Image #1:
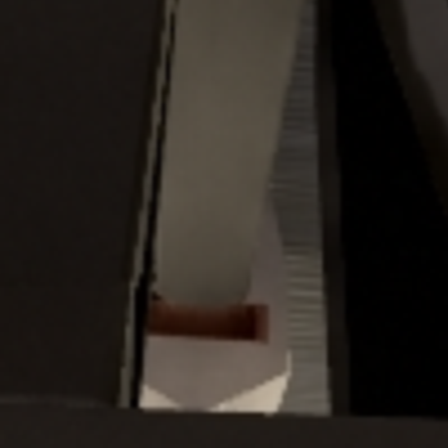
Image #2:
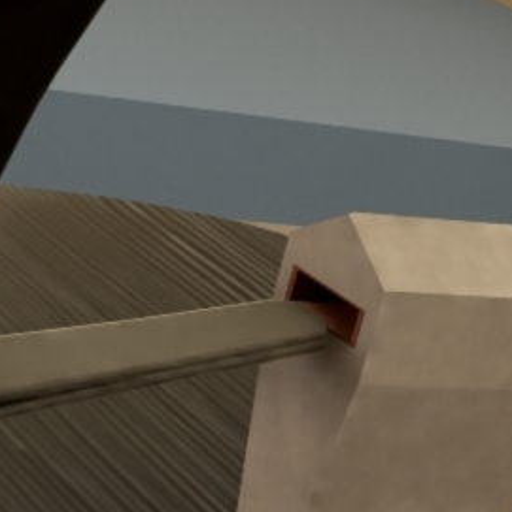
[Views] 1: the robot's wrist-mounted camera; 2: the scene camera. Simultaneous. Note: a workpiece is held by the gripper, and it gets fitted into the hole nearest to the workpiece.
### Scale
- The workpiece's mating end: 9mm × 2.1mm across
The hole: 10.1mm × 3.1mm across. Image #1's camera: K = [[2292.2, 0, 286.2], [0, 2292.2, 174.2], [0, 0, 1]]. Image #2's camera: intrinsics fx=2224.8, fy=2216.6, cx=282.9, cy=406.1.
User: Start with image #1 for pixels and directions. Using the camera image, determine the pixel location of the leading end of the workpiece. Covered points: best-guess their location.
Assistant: (200,297)
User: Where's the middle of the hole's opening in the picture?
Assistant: (198,319)
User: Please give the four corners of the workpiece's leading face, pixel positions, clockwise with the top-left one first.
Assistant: (153,286), (246,290), (246,309), (153,304)
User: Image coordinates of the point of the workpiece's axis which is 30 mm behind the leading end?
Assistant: (225,58)
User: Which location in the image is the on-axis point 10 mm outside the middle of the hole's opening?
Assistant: (213,264)
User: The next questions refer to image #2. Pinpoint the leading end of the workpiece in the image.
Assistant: (312,322)
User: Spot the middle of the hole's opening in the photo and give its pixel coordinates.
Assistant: (323,305)
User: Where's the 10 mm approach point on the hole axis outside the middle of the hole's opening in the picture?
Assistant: (232,301)
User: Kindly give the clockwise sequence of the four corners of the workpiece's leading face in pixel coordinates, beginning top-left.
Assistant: (288,296), (340,329), (337,348), (286,315)
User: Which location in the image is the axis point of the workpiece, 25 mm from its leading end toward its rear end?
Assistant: (74,363)
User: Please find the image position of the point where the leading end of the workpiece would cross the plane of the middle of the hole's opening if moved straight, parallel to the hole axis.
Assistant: (318,322)
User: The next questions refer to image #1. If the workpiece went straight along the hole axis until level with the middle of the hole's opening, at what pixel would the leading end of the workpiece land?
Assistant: (199,301)
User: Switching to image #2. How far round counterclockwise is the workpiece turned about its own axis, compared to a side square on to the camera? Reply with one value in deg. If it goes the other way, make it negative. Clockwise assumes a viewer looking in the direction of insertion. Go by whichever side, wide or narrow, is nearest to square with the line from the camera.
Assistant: -28.7
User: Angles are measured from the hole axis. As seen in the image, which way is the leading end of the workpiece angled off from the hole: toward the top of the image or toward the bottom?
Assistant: top
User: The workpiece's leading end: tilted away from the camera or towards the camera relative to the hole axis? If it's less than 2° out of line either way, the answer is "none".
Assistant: none
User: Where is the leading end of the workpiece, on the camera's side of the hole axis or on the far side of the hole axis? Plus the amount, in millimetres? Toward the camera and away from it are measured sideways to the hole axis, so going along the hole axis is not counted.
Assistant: Far side, 0.6 mm
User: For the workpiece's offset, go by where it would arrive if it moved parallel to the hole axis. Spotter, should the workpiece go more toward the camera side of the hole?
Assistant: Yes
